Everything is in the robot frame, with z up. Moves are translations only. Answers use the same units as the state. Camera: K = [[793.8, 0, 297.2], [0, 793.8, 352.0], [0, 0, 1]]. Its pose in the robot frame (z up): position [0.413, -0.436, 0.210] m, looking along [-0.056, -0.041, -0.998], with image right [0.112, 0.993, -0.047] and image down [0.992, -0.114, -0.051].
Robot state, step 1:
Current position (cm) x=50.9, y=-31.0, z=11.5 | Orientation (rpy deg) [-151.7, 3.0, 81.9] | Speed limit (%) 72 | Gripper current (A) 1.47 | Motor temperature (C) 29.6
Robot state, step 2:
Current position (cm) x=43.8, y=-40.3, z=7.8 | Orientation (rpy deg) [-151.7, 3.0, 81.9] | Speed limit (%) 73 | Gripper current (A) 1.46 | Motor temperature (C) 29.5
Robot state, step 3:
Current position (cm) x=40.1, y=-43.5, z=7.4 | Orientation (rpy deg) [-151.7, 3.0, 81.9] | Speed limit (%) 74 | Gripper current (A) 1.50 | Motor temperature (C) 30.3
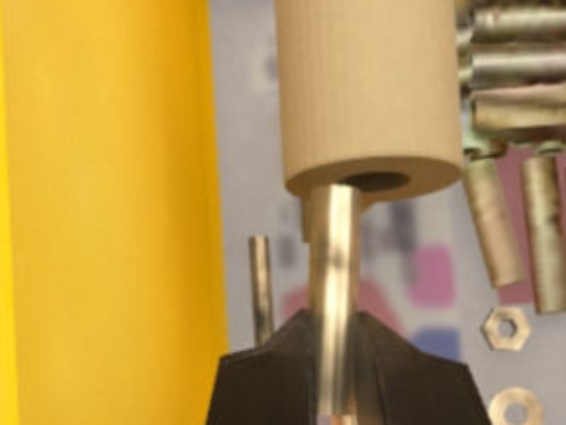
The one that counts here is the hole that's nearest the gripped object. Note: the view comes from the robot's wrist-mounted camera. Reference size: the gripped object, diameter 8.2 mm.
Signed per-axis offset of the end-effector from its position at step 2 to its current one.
x=-3.7, y=-3.2, z=-0.4

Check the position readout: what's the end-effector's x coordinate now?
40.1 cm

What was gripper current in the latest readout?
1.50 A
